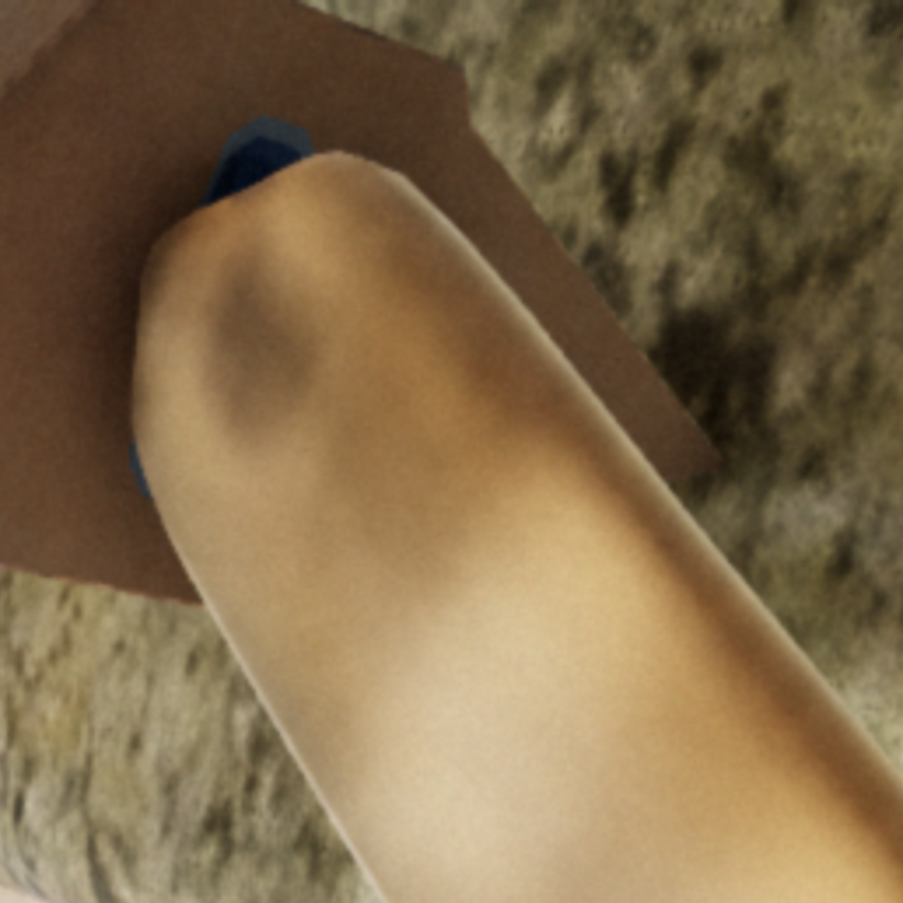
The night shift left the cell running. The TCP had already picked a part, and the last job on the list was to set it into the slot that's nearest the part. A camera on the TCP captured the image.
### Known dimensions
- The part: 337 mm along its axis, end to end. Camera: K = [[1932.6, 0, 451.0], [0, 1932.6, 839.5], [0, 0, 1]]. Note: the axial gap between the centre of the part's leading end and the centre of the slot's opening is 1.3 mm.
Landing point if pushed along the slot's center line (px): x=186, y=279
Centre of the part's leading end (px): x=191, y=282
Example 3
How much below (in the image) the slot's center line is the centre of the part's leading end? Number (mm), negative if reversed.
-3.8
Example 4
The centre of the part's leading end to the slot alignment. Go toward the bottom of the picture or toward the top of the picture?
Down
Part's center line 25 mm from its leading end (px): x=263, y=386
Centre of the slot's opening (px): x=221, y=317
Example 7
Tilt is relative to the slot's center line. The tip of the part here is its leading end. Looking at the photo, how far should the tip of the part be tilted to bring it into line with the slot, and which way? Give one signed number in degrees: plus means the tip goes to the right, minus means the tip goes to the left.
-7°
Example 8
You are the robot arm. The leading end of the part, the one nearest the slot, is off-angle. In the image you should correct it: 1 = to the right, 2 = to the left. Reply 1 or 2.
2
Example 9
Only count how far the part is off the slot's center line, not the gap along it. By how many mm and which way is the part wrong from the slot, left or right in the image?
3.0 mm left
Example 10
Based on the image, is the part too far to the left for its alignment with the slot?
Yes
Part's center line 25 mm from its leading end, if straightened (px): x=299, y=358
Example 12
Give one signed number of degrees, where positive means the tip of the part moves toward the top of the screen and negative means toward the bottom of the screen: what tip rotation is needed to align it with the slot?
-4
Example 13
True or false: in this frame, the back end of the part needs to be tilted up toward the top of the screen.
True
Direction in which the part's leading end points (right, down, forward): [-0.33, -0.55, 0.77]
